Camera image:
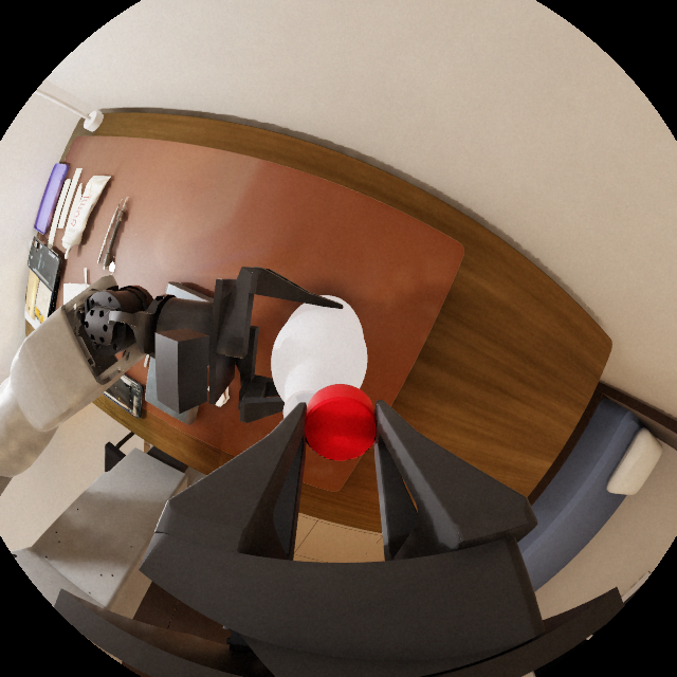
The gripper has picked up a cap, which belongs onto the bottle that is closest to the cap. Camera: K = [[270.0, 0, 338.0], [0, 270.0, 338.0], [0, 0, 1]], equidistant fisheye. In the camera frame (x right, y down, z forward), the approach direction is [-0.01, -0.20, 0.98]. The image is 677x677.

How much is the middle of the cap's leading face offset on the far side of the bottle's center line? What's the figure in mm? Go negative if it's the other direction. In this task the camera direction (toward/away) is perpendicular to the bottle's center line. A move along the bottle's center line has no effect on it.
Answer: -2.3

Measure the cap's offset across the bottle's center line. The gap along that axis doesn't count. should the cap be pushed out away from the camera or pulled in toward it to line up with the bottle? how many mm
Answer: pushed out away from the camera, 2.3 mm

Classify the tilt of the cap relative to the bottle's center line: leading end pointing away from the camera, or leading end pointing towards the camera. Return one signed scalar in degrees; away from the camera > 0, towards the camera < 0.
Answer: 1.2

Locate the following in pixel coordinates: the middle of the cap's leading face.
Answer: (340, 415)

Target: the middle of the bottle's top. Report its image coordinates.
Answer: (309, 414)

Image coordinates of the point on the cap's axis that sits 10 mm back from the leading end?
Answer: (340, 425)

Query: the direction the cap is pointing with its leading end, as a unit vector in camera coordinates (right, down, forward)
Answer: [-0.01, -0.18, 0.98]

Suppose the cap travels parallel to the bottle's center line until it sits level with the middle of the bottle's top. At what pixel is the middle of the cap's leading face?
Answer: (340, 412)
